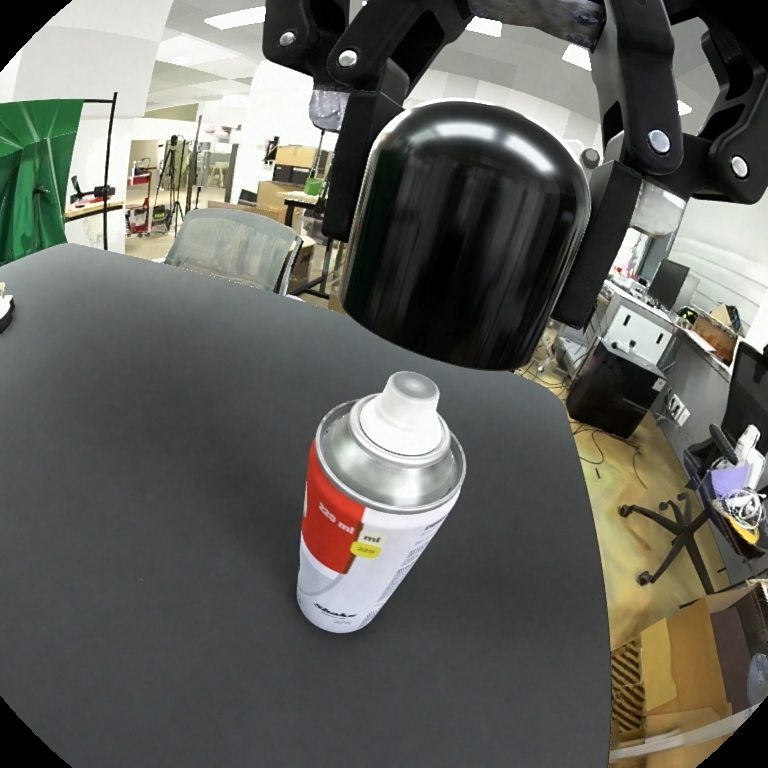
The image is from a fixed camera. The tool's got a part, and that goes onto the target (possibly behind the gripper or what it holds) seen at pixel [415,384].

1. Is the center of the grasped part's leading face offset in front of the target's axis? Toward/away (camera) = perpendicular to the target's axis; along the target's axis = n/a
no
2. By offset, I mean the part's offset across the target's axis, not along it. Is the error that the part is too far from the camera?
Yes
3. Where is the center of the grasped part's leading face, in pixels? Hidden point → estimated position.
(438, 314)
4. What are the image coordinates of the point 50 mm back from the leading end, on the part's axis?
(497, 127)
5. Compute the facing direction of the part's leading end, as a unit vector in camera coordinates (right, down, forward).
[-0.23, 0.81, 0.54]
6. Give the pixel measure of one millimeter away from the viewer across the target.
1.9
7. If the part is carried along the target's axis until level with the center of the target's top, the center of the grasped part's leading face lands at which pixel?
(416, 379)
